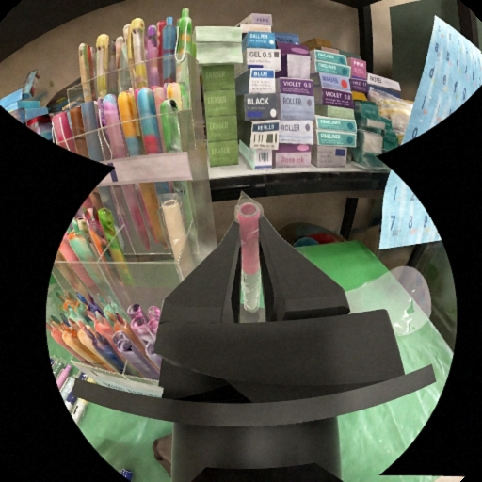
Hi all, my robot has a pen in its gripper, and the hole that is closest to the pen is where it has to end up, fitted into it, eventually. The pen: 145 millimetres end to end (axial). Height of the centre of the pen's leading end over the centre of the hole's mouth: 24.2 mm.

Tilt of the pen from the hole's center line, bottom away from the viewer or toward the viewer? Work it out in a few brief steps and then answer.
Bottom at (251, 305)
50 mm back along its center line: (251, 284)
If it were straight, that would be at (251, 271)
The difference has a component of 11.8 px toward the viewer
At about 0.81 px/mm, that's 11.8 / 0.81 = 14.6 mm
Its top leans asin(14.6 / 50) = 17° that way, so its bottom points away from the viewer
=> away
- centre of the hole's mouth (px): (252, 316)
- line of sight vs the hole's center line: 35°
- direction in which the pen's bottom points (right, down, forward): [0.05, 0.61, 0.79]
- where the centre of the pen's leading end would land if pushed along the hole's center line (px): (252, 318)
